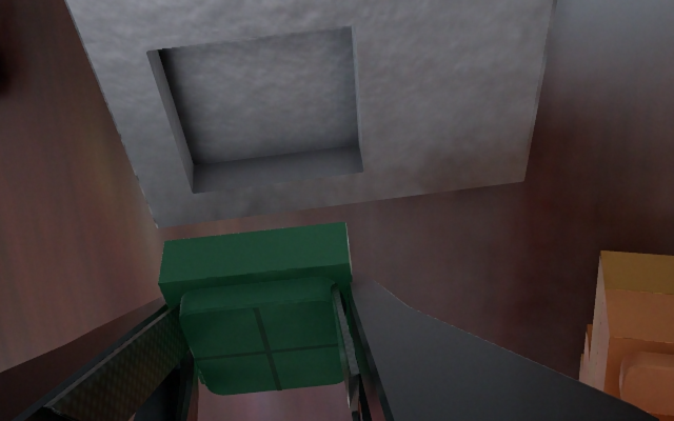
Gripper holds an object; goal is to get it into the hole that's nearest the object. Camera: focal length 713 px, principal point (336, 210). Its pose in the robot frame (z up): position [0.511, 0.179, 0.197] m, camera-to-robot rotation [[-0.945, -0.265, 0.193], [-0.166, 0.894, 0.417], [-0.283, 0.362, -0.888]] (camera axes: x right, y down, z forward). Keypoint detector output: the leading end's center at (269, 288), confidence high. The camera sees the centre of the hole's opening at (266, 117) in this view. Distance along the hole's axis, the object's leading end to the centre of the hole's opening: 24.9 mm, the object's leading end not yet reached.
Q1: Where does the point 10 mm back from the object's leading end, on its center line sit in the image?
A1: (268, 332)
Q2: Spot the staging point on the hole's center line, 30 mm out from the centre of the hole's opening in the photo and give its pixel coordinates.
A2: (273, 240)
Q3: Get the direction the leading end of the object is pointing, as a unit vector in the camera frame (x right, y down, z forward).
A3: [-0.06, -0.71, 0.71]
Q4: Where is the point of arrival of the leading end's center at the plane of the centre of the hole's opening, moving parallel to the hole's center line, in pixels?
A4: (264, 190)
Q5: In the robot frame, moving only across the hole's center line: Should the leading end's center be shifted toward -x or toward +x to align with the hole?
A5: -x
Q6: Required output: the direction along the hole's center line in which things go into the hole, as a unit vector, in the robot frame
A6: [0.43, -0.37, -0.83]
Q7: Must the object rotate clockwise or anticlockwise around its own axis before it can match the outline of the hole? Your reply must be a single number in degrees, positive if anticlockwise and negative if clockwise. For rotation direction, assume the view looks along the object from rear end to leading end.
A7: -1
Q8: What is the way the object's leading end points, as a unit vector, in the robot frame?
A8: [0.38, -0.33, -0.87]
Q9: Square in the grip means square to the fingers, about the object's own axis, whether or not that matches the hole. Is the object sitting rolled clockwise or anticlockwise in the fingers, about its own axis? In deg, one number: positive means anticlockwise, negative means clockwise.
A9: 0
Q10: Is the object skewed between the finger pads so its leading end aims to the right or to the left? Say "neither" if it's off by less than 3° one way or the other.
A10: neither
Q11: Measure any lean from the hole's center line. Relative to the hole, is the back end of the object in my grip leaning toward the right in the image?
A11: No
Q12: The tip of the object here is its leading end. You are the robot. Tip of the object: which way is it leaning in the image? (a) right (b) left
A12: a
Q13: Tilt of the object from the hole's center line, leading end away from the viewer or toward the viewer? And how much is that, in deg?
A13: Away, 3°
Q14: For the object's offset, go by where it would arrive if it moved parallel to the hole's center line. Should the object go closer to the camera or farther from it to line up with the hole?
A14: Closer
